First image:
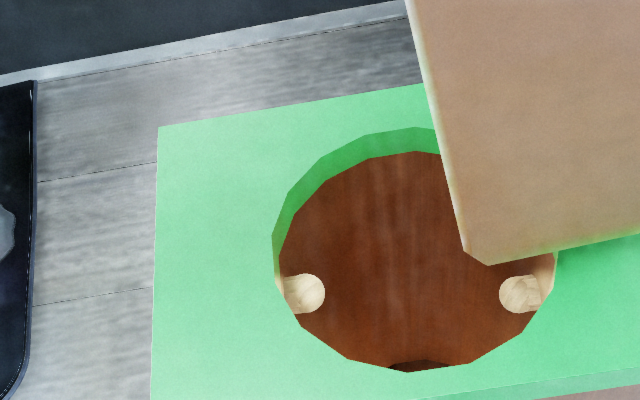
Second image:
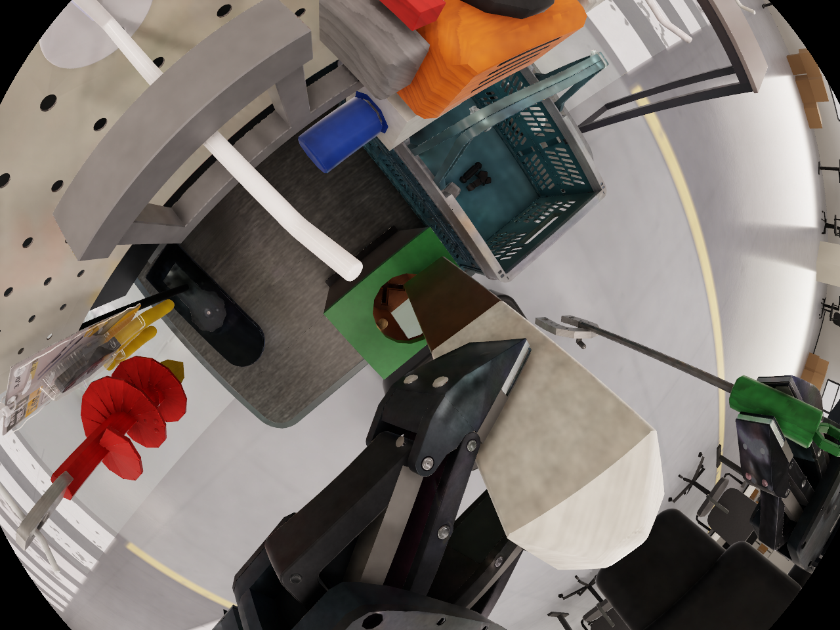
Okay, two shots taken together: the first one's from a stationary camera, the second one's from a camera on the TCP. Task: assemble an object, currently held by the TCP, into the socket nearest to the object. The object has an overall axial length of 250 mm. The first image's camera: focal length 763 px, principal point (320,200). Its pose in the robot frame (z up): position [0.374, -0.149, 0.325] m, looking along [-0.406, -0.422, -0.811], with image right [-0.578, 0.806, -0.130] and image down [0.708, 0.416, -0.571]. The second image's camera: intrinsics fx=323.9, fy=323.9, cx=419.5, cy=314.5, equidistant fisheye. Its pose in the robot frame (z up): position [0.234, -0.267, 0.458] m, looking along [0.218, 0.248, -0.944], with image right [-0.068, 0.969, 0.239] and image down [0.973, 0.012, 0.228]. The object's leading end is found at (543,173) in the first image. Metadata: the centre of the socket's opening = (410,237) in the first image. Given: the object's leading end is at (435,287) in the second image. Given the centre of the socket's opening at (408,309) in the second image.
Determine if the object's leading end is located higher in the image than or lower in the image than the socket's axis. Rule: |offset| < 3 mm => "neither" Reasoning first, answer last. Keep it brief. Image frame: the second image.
Leading end at (435,287), socket at (408,309)
Gap along the axis ≈ 12.0 mm
Pushed straight in, it lands at (432,285)
Its miss has a component of 23.0 px toward the top of the picture
Scale that way ≈ 1.06 px/mm
Offset = 23.0 / 1.06 = 21.7 mm
Answer: Higher
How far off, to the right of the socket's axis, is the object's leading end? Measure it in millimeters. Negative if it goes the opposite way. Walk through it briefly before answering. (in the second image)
Leading end at (435,287), socket at (408,309)
Gap along the axis ≈ 12.0 mm
Pushed straight in, it lands at (432,285)
Its miss has a component of 23.3 px to the right
Scale that way ≈ 1.05 px/mm
Offset = 23.3 / 1.05 = 22.2 mm
Answer: 22.2
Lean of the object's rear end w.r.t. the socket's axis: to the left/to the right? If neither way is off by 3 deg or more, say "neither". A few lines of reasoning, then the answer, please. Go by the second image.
Leading end at (435,287)
50 mm back along its center line: (448,304)
If it were straight, that would be at (454,297)
The difference has a component of 5.8 px to the left
At about 1.26 px/mm, that's 5.8 / 1.26 = 4.6 mm
Its rear end leans asin(4.6 / 50) = 5° that way, so its leading end points to the right
Answer: Left
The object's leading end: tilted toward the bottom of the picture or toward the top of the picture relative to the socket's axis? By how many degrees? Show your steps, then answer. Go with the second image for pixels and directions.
Leading end at (435,287)
50 mm back along its center line: (448,304)
If it were straight, that would be at (454,297)
The difference has a component of 6.8 px toward the bottom of the picture
At about 1.31 px/mm, that's 6.8 / 1.31 = 5.2 mm
Its rear end leans asin(5.2 / 50) = 6° that way, so its leading end points toward the top of the picture
Answer: Up, 6 deg
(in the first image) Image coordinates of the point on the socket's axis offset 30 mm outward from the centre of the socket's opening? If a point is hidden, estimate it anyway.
(405,158)
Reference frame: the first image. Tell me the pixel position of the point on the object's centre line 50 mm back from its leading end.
(536,10)
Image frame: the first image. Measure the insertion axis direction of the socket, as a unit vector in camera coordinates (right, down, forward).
[0.13, 0.57, 0.81]
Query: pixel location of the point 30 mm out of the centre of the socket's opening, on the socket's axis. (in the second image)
(416,317)
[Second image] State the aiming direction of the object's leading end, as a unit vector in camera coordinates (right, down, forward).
[-0.15, -0.33, 0.93]
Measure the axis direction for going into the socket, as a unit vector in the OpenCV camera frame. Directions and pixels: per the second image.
[-0.24, -0.23, 0.94]
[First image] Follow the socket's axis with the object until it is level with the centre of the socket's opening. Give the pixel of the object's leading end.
(537,203)
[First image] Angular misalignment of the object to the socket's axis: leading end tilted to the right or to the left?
Right
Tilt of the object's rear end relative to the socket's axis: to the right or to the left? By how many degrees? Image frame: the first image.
Left, 7 deg
